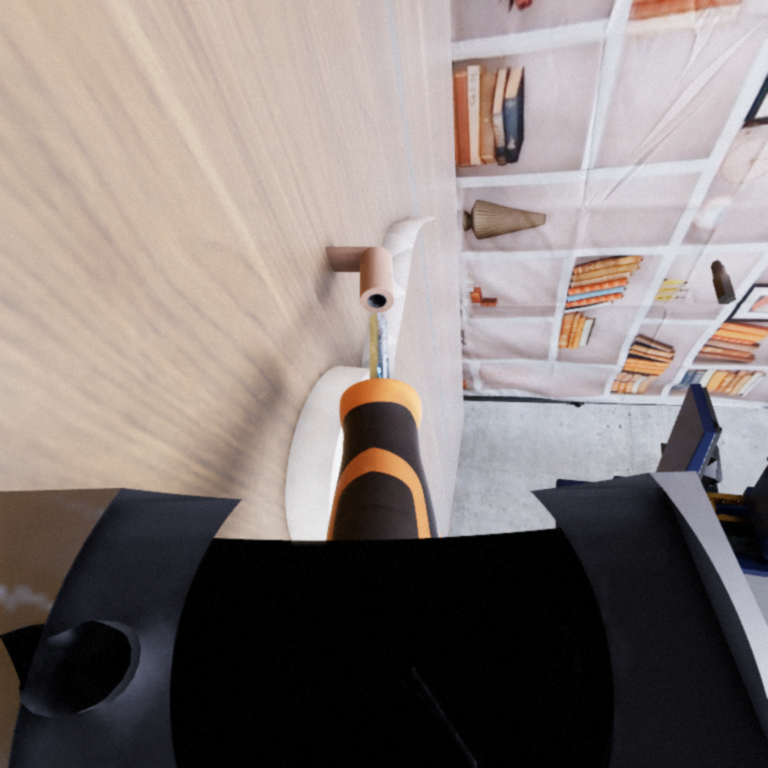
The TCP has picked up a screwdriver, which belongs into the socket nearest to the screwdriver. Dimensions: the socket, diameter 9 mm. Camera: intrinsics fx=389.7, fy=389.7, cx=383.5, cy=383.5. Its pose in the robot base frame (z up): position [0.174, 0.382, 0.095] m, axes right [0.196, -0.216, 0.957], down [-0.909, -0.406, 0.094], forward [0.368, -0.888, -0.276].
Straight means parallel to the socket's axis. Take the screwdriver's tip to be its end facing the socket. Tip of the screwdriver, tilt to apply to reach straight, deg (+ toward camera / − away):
5°

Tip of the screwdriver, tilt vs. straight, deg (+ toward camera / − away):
-5°

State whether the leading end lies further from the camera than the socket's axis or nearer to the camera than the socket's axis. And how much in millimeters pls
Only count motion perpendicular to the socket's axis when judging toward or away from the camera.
Further, 1 mm

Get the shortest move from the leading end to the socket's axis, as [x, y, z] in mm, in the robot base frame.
[0.0, 0.6, -0.2]

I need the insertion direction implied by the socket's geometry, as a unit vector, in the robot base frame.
[0.96, -0.15, -0.26]

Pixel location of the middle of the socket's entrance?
[377, 301]

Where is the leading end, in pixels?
[378, 319]

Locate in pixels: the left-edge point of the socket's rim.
[367, 301]

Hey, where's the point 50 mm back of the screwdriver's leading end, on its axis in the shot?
[380, 403]

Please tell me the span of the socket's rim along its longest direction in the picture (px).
18 px

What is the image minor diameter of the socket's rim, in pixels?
13 px

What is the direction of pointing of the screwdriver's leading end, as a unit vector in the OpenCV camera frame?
[-0.03, -0.78, 0.63]

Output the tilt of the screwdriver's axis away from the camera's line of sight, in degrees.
42°

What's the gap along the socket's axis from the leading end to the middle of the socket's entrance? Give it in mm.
12 mm

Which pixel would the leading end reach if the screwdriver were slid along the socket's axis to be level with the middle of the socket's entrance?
[377, 301]
